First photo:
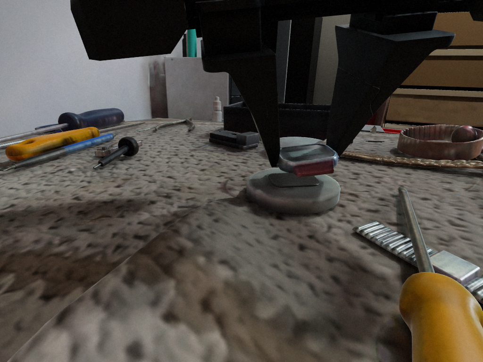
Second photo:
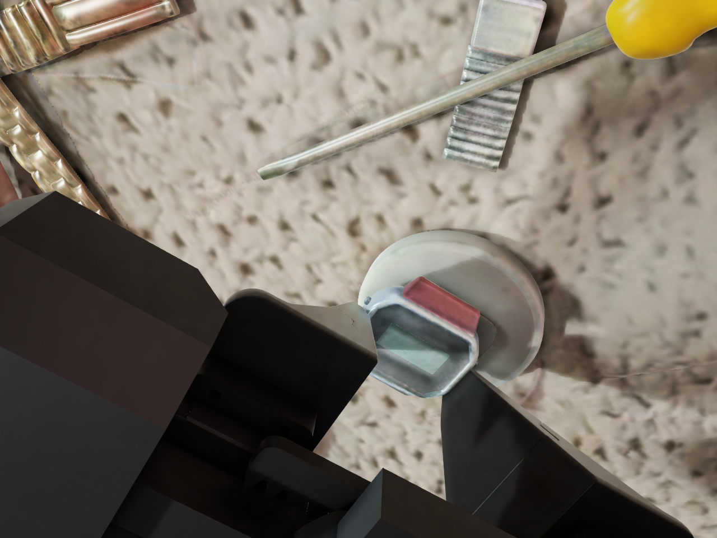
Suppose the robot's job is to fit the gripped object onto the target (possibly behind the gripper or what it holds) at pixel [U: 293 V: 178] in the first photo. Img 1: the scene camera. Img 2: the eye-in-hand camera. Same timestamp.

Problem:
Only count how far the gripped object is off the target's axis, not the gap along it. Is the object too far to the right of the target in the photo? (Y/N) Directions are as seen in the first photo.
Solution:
Y
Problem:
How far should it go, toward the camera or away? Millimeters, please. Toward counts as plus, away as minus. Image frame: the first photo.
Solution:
+4.1 mm
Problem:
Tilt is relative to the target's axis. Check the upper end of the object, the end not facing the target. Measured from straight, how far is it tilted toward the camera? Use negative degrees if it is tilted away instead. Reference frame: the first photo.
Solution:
6°
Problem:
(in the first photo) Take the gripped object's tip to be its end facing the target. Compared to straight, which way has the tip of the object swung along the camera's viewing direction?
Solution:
Away from the camera
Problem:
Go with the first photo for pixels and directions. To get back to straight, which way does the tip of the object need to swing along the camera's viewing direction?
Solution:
Toward the camera
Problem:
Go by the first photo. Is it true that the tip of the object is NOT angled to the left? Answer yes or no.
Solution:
yes
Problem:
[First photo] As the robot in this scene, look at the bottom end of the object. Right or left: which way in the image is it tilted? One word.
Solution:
right
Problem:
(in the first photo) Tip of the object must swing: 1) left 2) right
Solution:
1
